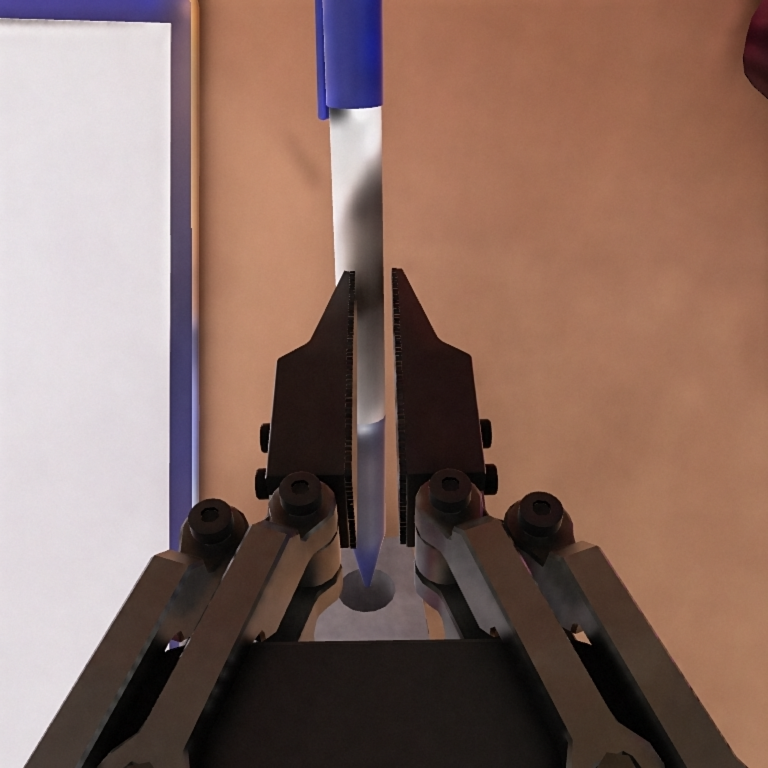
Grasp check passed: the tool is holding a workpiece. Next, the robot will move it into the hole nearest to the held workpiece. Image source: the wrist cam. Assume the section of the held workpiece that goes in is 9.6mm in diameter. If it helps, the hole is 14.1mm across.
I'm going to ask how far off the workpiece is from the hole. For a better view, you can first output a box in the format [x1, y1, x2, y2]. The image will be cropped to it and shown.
[270, 440, 460, 630]
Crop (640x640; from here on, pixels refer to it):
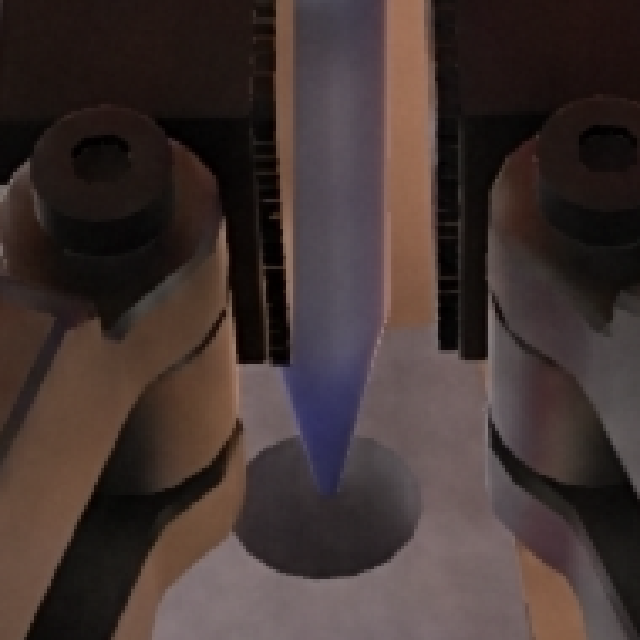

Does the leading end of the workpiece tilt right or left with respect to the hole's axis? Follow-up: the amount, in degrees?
1 degree left

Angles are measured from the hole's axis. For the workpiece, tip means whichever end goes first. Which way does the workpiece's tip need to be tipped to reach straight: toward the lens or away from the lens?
Away from the lens, by 9°.

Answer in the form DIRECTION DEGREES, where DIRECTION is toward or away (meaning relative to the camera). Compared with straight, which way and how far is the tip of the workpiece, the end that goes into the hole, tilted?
toward 9

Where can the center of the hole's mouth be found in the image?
(325, 503)

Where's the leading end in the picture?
(328, 489)

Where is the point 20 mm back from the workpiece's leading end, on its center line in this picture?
(322, 260)

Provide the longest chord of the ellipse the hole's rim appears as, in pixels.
194

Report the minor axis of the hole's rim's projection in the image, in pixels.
146

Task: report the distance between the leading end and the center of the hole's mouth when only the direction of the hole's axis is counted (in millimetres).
1.5

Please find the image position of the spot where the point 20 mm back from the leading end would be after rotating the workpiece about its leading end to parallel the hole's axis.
(321, 289)

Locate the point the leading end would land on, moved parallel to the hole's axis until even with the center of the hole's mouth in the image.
(329, 503)
